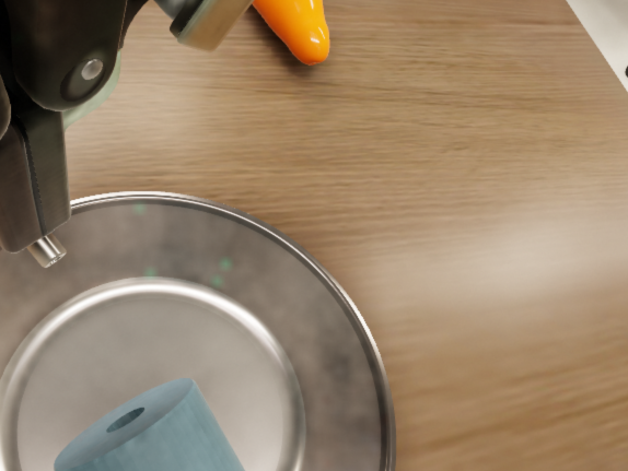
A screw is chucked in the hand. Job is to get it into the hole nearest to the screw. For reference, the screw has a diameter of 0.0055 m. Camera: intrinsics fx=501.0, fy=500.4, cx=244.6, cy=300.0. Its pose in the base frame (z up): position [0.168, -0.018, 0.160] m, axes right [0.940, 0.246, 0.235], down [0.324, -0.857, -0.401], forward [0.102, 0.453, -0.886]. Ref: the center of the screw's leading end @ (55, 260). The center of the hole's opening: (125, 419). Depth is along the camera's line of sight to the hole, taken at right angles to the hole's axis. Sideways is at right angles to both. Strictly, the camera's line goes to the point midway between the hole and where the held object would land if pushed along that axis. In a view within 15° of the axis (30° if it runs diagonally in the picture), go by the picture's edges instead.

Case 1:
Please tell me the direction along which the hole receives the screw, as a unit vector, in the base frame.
[0.74, -0.57, -0.36]
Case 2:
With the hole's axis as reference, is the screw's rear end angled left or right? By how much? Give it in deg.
9° left
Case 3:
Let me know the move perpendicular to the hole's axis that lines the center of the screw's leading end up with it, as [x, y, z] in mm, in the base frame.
[-2.5, -3.1, -0.3]
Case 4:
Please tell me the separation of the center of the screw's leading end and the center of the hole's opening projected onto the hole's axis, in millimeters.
34.9
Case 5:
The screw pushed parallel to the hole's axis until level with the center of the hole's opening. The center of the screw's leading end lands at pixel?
(142, 408)
